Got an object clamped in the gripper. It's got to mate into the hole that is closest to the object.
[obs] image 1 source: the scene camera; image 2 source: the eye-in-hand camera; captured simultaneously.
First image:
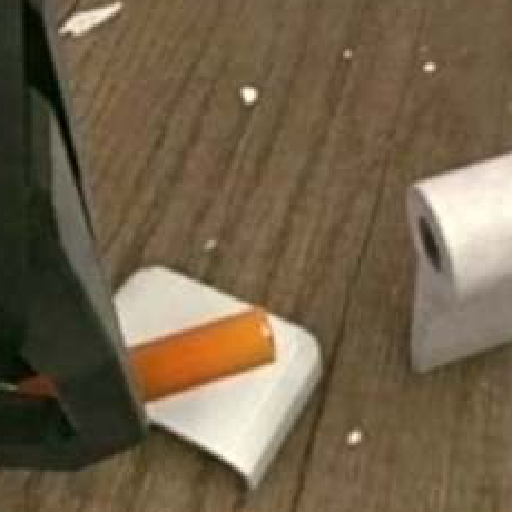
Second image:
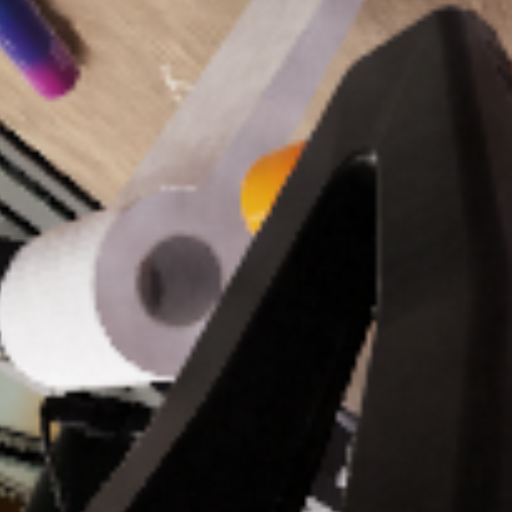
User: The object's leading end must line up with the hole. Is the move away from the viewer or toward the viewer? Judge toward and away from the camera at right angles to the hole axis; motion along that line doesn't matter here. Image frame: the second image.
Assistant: away
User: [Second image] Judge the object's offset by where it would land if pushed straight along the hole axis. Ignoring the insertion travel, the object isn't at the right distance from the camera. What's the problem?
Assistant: It's too close to the camera.
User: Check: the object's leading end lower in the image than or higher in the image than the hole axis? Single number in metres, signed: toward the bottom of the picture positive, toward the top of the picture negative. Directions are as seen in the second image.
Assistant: -0.0057
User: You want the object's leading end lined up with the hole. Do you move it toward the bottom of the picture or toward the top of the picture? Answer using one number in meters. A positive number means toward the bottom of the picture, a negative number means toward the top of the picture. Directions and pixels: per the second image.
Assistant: +0.0057
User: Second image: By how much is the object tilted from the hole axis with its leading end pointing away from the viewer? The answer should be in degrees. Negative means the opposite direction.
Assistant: -6
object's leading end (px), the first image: x=271, y=332
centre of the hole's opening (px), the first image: x=429, y=244
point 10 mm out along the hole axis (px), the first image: x=379, y=260
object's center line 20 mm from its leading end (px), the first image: x=160, y=368
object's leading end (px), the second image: x=279, y=201
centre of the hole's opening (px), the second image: x=181, y=280
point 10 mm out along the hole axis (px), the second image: x=215, y=272
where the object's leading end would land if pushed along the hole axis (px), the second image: x=158, y=237
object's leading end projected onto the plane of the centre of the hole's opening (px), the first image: x=440, y=275
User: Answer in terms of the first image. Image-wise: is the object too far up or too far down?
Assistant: Too far down
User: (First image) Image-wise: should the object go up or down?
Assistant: Up
